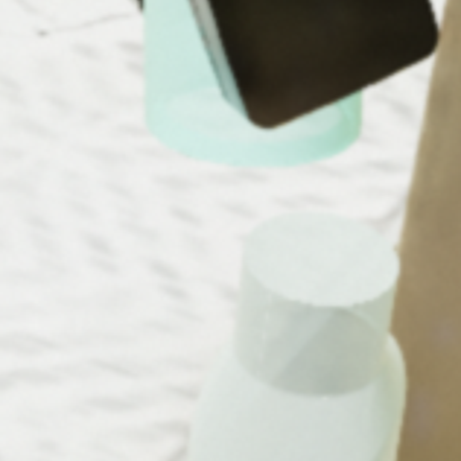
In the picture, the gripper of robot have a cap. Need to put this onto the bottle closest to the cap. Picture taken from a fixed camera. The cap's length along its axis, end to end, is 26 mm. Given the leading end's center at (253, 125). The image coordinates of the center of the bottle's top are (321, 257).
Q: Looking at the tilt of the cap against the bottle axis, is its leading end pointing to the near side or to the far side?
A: Near side
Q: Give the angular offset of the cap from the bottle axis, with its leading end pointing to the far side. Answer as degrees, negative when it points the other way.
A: -10.7
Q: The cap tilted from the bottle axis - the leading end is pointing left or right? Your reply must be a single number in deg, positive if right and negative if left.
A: 4.5
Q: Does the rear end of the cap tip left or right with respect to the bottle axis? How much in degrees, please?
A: Left, 4.5°
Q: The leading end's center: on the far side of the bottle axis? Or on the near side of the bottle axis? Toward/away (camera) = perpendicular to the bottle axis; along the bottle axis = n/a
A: Near side
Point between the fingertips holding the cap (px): (286, 31)
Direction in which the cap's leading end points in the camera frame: [-0.11, 0.84, 0.54]
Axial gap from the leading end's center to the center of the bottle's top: 20.7 mm
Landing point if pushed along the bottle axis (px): (238, 282)
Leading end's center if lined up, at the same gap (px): (340, 102)
